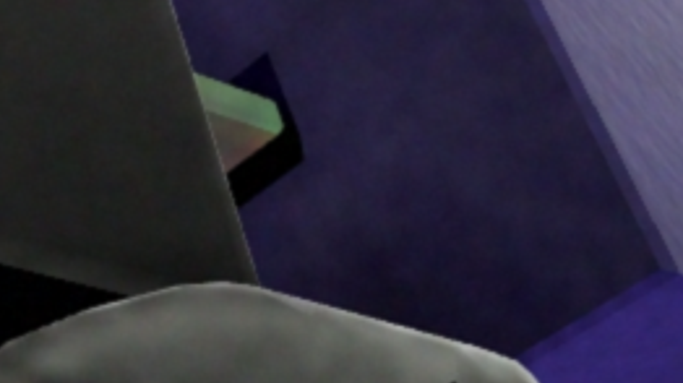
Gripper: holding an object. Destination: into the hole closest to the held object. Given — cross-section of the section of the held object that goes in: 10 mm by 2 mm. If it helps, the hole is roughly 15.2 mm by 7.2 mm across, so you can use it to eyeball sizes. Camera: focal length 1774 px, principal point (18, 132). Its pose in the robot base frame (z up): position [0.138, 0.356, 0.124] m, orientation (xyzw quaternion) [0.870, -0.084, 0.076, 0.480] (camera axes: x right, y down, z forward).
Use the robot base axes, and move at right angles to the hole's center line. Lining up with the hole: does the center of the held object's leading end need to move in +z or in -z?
-z

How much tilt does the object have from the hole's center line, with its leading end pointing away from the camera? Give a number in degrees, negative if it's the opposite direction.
-1

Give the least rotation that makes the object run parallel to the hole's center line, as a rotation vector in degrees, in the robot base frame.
[0, 0, -1]

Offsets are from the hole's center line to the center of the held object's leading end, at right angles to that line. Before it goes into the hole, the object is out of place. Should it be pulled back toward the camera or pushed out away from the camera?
Pushed out

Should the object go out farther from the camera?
Yes

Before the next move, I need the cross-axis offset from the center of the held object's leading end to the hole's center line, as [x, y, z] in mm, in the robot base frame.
[-3.5, -3.5, -3.7]

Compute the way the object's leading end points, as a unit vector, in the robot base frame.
[0.71, -0.71, 0.00]

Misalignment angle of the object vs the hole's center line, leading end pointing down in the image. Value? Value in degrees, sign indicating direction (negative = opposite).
0
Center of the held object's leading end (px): (211, 168)
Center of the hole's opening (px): (190, 177)
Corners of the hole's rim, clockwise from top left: (85, 196), (267, 51), (308, 157), (116, 299)
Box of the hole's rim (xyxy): [85, 51, 308, 299]
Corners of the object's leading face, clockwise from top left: (141, 202), (274, 101), (286, 133), (150, 233)
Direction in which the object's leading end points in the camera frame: [0.74, 0.22, 0.63]
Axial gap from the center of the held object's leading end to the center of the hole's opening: 5.0 mm
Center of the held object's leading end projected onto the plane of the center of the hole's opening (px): (272, 188)
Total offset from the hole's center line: 6.2 mm
